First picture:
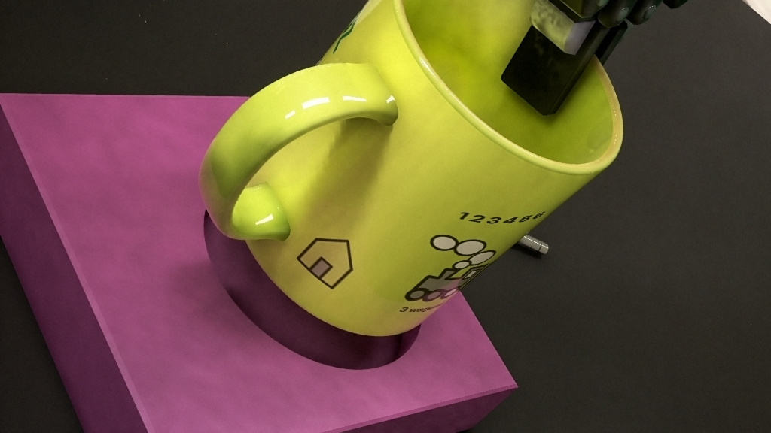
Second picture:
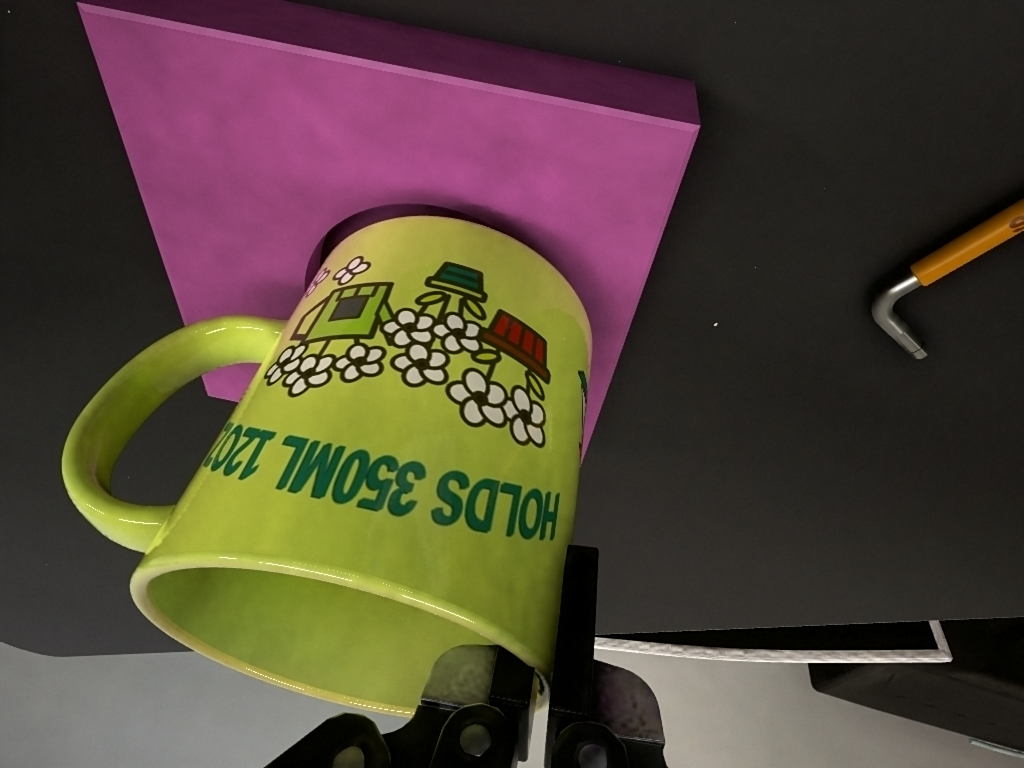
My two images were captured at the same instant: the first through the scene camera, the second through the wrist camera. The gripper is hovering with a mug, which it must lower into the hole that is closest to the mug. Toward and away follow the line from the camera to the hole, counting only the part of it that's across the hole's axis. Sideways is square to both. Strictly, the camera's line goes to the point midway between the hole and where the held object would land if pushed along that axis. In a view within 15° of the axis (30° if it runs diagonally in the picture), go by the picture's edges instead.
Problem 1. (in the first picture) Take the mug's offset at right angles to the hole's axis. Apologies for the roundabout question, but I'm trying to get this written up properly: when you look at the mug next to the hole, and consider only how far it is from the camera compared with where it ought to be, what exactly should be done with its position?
Move it closer to the camera
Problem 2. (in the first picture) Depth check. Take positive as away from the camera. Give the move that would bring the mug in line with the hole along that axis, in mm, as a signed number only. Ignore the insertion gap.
-10.0
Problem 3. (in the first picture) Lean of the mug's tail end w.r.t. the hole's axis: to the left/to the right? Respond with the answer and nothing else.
right
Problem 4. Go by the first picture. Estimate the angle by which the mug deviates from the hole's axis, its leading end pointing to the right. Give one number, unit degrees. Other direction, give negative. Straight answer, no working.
-3
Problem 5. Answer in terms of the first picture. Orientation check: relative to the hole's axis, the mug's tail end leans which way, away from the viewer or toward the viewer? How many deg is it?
toward, 2°
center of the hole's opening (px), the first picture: (317, 262)
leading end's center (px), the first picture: (338, 231)
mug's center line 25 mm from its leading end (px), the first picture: (379, 190)
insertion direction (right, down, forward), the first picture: [-0.53, 0.61, 0.59]
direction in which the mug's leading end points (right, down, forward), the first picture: [-0.56, 0.56, 0.61]
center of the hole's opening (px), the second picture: (434, 325)
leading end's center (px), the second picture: (453, 332)
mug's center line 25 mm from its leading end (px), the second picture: (433, 394)
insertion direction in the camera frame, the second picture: [0.16, -0.70, 0.70]
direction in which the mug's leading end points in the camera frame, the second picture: [0.17, -0.74, 0.65]
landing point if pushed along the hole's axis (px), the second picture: (459, 315)
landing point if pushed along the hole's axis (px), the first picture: (326, 246)
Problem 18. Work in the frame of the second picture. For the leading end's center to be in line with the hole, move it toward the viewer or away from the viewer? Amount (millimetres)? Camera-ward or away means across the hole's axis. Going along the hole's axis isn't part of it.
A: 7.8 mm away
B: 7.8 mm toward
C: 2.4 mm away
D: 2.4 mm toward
A
